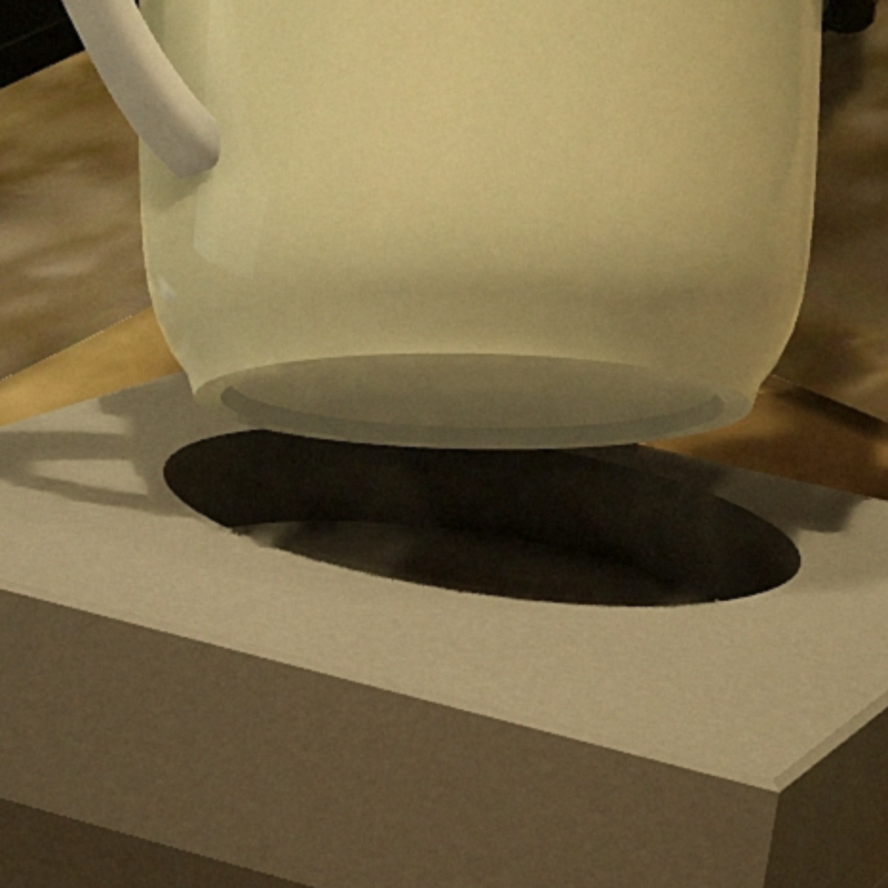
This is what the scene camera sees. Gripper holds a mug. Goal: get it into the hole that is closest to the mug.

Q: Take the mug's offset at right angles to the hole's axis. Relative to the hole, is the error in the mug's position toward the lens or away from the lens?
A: Toward the lens
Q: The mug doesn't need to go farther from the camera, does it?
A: Yes, it does.
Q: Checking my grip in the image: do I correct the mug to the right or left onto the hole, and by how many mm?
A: Right, 2.9 mm
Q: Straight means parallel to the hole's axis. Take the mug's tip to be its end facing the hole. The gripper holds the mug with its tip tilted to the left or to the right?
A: The tip is tilted to the right.
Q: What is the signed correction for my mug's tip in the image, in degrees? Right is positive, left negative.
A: -7°
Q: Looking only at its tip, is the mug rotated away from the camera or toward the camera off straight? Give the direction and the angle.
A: Toward the camera, 22°
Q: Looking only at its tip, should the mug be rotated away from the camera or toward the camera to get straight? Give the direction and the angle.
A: Away from the camera, 22°
